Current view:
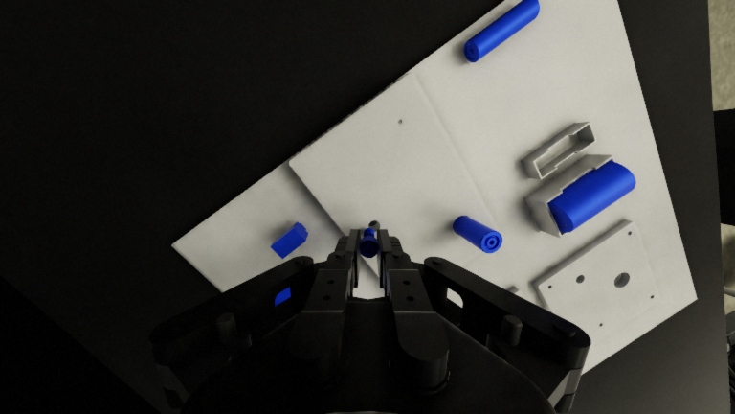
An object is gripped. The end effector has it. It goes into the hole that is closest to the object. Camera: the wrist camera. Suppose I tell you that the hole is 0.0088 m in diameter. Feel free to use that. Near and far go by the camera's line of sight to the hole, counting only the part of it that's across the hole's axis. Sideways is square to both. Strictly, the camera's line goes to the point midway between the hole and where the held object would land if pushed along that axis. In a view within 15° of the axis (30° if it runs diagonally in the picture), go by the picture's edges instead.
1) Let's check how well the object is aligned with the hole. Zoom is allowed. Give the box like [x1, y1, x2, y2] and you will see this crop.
[340, 170, 440, 270]
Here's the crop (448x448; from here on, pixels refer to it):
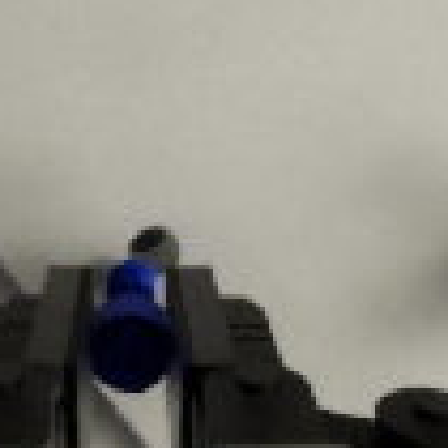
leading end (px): (130, 281)
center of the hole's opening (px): (154, 252)
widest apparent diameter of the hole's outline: 52 px
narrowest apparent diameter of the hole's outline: 48 px
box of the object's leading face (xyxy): [107, 259, 154, 303]
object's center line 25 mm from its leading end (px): (129, 344)
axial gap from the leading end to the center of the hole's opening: 1 mm
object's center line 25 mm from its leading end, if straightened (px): (153, 339)
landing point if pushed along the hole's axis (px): (130, 280)
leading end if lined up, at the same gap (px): (154, 254)

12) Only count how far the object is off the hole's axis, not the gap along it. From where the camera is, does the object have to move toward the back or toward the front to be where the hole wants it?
front

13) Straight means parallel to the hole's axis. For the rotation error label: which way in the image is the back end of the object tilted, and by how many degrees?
Left, 8°
